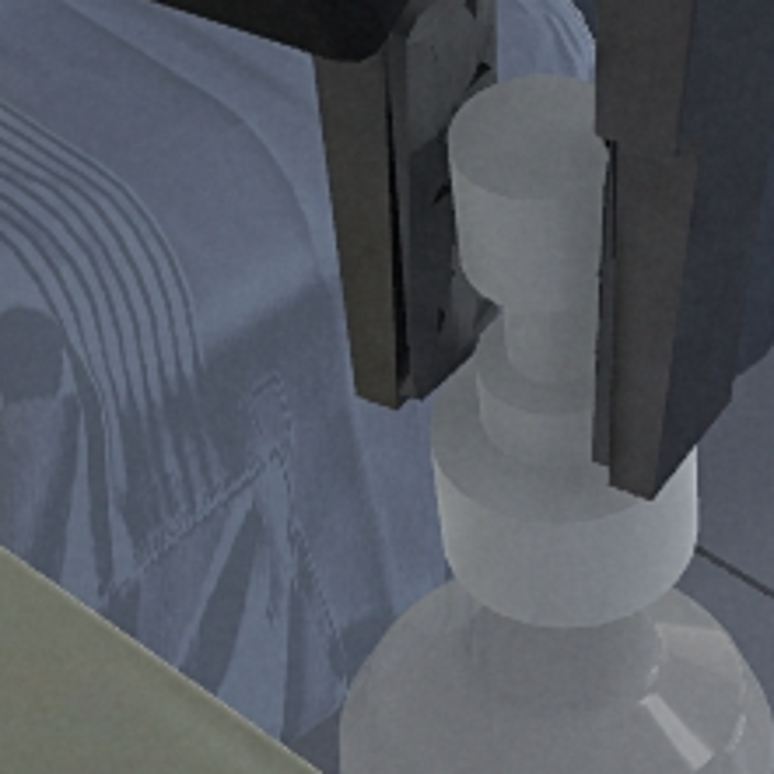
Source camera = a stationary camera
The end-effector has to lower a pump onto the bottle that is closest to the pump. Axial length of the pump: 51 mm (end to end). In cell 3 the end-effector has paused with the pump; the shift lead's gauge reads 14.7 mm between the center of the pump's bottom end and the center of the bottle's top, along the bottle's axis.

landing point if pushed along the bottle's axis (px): [566, 642]
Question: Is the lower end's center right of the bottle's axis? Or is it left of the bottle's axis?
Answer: right
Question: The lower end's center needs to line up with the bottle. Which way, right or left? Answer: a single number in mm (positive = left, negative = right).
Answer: 1
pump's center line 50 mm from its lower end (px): [554, 129]
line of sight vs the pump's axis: 43°
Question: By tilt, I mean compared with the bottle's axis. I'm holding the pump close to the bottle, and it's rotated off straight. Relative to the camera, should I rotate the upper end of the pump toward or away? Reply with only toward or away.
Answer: away
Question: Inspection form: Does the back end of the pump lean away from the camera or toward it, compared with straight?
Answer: The back end leans 6° toward the camera.
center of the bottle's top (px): [560, 644]
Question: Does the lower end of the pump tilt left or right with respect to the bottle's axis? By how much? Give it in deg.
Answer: right, 3°
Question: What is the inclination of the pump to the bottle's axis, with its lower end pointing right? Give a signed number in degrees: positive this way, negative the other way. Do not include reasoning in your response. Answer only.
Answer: 3
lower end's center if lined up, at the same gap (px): [563, 534]
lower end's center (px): [570, 532]
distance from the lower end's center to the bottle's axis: 1 mm
